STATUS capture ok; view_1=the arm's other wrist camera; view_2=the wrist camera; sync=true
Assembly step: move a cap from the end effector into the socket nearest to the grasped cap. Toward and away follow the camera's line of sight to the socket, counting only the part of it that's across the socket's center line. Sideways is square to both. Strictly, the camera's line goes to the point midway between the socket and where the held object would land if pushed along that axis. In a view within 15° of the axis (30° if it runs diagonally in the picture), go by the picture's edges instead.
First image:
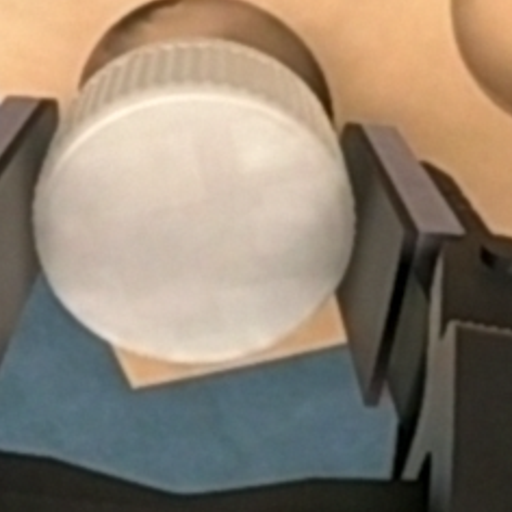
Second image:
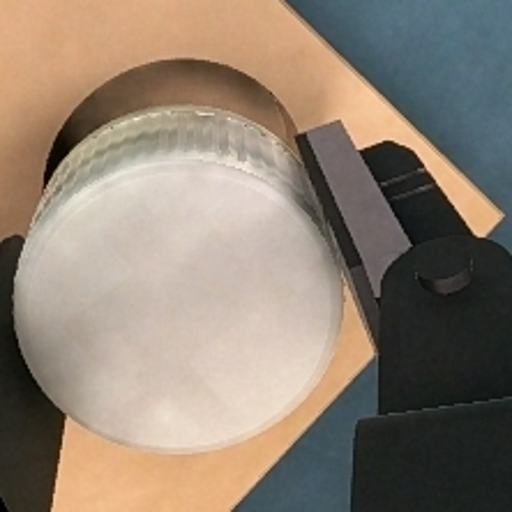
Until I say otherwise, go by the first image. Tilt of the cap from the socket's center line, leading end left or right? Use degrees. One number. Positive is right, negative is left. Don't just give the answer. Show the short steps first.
Leading end at (195, 175)
10 mm back along its center line: (194, 208)
If it were straight, that would be at (182, 204)
The difference has a component of 12.4 px right
At about 7.58 px/mm, that's 12.4 / 7.58 = 1.6 mm
Its back end leans asin(1.6 / 10) = 9° that way, so its leading end points left
So: -9
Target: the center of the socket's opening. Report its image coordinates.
(201, 122)
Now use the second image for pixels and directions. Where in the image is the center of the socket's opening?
(178, 188)
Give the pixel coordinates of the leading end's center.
(181, 242)
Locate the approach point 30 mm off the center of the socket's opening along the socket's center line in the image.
(213, 274)
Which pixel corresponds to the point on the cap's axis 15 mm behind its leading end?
(180, 298)
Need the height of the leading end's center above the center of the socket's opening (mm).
19.9 mm
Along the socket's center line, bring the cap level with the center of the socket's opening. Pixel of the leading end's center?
(162, 189)
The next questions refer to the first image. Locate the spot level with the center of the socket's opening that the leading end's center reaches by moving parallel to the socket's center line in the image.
(215, 129)
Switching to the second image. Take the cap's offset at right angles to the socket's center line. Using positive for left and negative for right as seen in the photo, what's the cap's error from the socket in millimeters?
+2.5 mm
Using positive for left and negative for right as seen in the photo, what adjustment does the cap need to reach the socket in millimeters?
-2.5 mm
